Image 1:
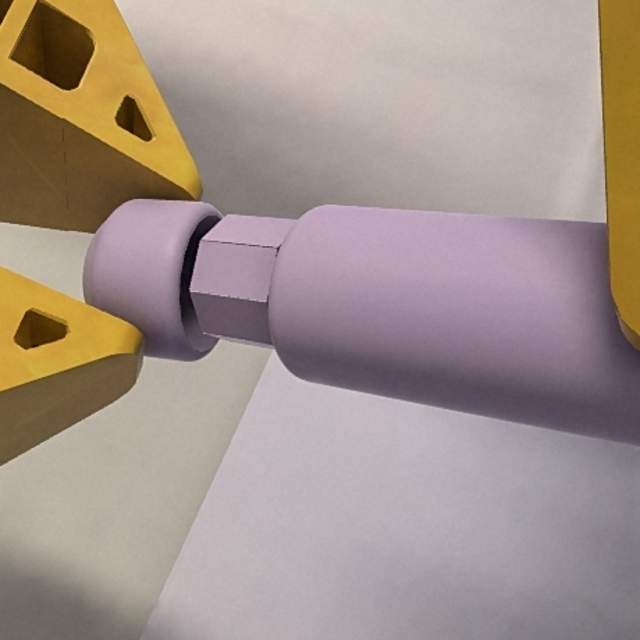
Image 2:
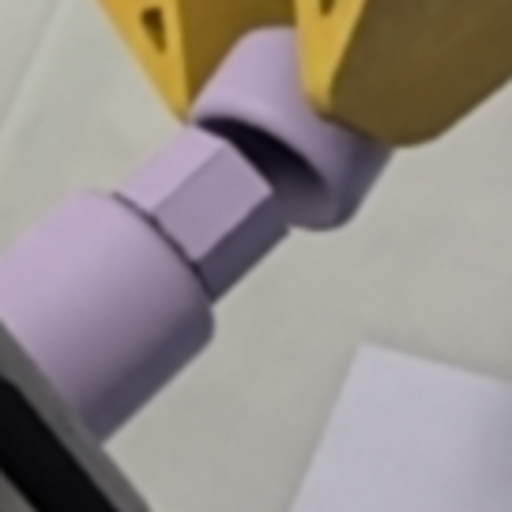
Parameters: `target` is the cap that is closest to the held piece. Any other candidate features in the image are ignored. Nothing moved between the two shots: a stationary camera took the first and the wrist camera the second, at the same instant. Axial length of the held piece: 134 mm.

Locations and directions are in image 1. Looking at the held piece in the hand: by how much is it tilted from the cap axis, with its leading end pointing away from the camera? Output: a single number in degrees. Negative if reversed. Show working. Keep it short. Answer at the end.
If it were straight, the held piece would be seen about 68° from end-on
It's seen about 55° from end-on
Its back end leans 68 - 55 = 13° towards the camera, so its leading end points away from the camera
=> 13

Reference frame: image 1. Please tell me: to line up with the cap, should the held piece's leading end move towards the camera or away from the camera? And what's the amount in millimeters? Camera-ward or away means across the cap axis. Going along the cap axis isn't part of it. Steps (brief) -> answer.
Image 1: leading end at (228, 278), cap at (208, 283)
Image 2: leading end at (233, 185), cap at (265, 173)
Let g be the gap along the axis, d the offset away from image 1's camera, and s the offset downward in image 1
s ≈ -0.9 mm
In image 1 it looks 2.6 mm out along the axis: 0.92 g + 0.39 d = 2.6
In image 2 it looks -2.1 mm across the axis (right is positive): 1.0 d + 0.1 s = -2.1
Solving: g = 3.7 mm, d = -2.0 mm
=> 2.0 mm away

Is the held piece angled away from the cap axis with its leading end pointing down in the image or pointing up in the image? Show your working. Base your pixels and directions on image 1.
Leading end at (228, 278)
30 mm back along its center line: (451, 307)
If it were straight, that would be at (469, 300)
The difference has a component of 8.9 px down in the image
At about 8.82 px/mm, that's 8.9 / 8.82 = 1.0 mm
Its back end leans asin(1.0 / 30) = 2° that way, so its leading end points up in the image
=> up

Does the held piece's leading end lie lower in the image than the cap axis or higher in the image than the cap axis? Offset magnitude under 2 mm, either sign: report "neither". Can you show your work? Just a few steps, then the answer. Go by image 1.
Leading end at (228, 278), cap at (208, 283)
Gap along the axis ≈ 3.7 mm
Pushed straight in, it lands at (202, 276)
Its miss has a component of 6.5 px up in the image
Scale that way ≈ 7.53 px/mm
Offset = 6.5 / 7.53 = 0.9 mm
=> neither
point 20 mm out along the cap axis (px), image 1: (356, 297)
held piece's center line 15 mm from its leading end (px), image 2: (134, 276)
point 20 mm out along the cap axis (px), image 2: (167, 317)
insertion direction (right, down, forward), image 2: [0.55, -0.80, 0.24]
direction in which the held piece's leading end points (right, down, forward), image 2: [0.72, -0.67, 0.18]
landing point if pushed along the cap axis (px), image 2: (250, 160)

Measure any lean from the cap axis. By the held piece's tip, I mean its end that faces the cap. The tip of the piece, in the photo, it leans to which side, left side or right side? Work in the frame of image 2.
right

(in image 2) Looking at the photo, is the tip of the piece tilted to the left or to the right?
To the right.
